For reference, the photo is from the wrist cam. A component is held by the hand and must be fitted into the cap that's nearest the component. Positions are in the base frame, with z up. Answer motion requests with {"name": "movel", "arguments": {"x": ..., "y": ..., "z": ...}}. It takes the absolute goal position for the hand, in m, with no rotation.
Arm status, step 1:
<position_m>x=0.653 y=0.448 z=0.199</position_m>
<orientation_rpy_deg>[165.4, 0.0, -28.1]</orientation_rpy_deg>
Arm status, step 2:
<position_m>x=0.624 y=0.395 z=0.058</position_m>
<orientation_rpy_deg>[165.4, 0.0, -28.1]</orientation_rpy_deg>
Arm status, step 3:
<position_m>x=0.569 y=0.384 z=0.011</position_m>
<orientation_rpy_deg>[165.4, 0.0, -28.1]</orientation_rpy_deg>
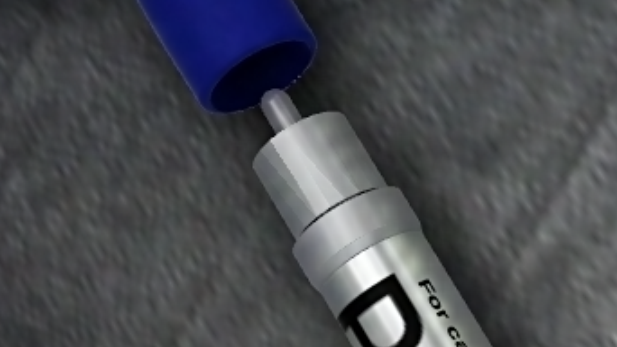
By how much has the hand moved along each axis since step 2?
x=-0.055 y=-0.011 z=-0.047
